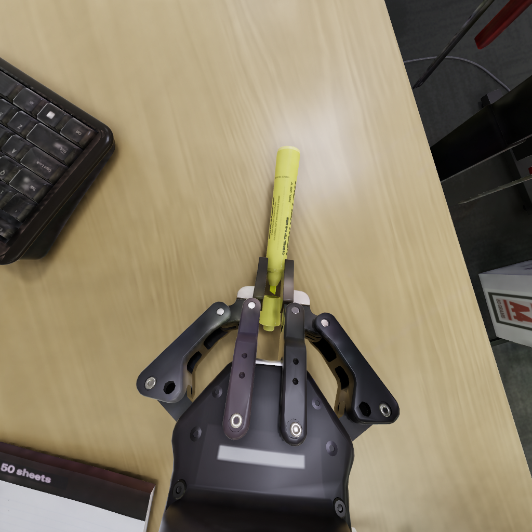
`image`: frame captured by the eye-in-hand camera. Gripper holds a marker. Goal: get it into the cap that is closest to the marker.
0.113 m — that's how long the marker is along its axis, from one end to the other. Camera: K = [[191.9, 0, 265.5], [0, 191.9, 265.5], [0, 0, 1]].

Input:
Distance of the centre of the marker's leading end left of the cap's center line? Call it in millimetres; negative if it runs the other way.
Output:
-0.6

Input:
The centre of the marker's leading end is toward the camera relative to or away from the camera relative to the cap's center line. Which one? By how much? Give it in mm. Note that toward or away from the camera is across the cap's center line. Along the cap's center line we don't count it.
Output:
Unclear from this view: somewhere between 24.0 mm toward and 1.0 mm away. A closer look or another angle would help.

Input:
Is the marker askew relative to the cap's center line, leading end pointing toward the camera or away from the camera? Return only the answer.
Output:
away

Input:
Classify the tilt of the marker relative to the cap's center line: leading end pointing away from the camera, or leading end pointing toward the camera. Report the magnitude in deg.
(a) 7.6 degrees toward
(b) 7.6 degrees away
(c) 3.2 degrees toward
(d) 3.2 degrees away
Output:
b
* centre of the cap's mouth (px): x=272, y=296
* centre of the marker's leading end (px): x=273, y=294
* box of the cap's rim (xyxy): [264, 295, 279, 298]
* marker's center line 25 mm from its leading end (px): x=276, y=264
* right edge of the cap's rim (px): x=280, y=297
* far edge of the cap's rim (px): x=272, y=295
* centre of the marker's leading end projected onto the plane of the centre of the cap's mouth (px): x=273, y=297
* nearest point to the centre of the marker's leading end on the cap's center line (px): x=272, y=293
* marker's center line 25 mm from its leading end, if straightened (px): x=276, y=264
